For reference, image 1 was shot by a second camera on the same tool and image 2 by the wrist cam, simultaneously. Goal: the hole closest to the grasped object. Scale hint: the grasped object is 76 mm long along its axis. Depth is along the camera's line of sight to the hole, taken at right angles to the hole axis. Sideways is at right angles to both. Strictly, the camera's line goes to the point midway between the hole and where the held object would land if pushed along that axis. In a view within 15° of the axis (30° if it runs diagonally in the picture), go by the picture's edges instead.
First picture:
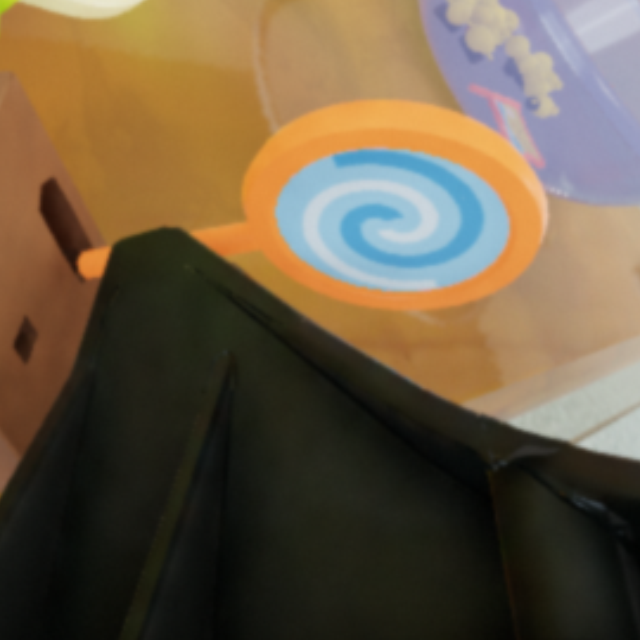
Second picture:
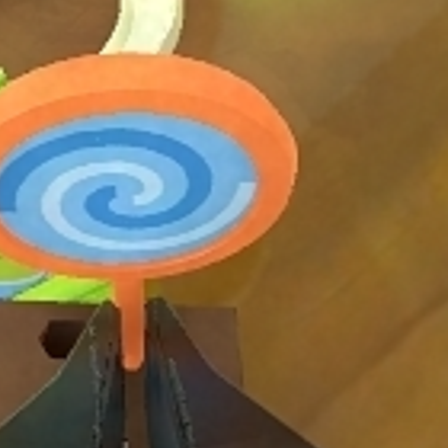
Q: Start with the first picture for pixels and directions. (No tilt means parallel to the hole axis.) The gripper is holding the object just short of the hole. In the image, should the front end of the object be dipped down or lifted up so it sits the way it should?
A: up
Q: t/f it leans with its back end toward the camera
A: true
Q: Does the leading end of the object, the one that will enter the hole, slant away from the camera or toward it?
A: away
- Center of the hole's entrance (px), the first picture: [67, 231]
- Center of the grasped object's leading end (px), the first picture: [80, 265]
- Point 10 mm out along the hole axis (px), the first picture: [120, 232]
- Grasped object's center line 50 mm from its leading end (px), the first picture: [362, 217]
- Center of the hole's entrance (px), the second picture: [107, 341]
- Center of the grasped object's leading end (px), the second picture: [130, 360]
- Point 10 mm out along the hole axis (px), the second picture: [117, 320]
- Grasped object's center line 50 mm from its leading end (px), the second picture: [124, 200]
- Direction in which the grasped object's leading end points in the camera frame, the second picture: [0.04, 0.58, 0.81]
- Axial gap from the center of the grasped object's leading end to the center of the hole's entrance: 3 mm
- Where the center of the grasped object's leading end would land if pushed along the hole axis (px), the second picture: [127, 365]
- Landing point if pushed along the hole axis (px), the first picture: [66, 265]
